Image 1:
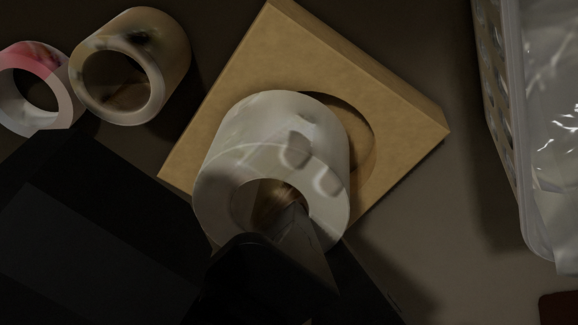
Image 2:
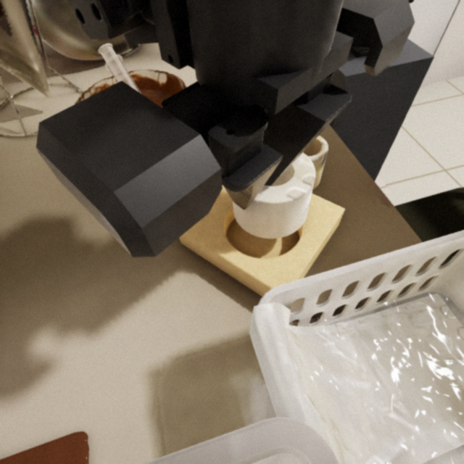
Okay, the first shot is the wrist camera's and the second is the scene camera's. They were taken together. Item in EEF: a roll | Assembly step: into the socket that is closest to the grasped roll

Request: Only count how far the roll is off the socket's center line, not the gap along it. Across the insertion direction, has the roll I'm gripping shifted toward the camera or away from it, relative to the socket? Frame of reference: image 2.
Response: It has shifted away from the camera.

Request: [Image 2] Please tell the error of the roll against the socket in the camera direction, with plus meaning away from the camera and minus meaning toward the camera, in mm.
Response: +11.2 mm

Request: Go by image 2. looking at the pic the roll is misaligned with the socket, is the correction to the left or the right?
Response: to the left

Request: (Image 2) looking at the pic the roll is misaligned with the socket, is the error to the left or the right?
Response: to the right
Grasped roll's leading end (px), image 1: (282, 150)
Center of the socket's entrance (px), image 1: (307, 153)
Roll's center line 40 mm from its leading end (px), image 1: (270, 207)
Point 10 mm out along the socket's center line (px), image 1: (305, 165)
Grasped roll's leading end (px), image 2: (270, 208)
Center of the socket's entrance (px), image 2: (262, 224)
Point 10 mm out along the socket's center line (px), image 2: (263, 216)
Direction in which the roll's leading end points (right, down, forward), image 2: [0.07, 0.57, 0.82]
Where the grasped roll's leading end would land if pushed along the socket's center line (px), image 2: (269, 213)
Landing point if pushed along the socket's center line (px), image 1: (284, 142)

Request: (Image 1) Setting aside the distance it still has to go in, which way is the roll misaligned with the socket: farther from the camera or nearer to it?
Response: Nearer
